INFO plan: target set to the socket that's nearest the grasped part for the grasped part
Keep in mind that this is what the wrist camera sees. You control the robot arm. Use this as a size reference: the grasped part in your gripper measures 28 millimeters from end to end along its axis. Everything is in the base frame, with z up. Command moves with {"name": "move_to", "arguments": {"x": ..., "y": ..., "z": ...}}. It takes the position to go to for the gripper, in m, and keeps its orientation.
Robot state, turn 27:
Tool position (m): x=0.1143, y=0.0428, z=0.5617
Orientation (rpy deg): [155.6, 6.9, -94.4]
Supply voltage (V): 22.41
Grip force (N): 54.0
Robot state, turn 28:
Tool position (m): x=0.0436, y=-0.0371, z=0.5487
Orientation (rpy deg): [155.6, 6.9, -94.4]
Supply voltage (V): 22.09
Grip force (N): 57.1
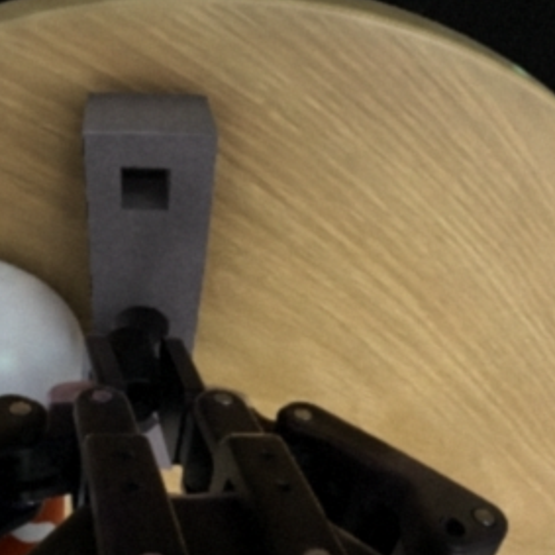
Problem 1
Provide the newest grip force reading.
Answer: 57.1 N
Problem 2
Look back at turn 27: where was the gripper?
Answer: x=0.1143, y=0.0428, z=0.5617
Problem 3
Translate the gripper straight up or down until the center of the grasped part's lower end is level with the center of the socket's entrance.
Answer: {"name": "move_to", "arguments": {"x": 0.0436, "y": -0.0371, "z": 0.5436}}
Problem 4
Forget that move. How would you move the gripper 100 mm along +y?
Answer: {"name": "move_to", "arguments": {"x": 0.0436, "y": 0.0629, "z": 0.5487}}
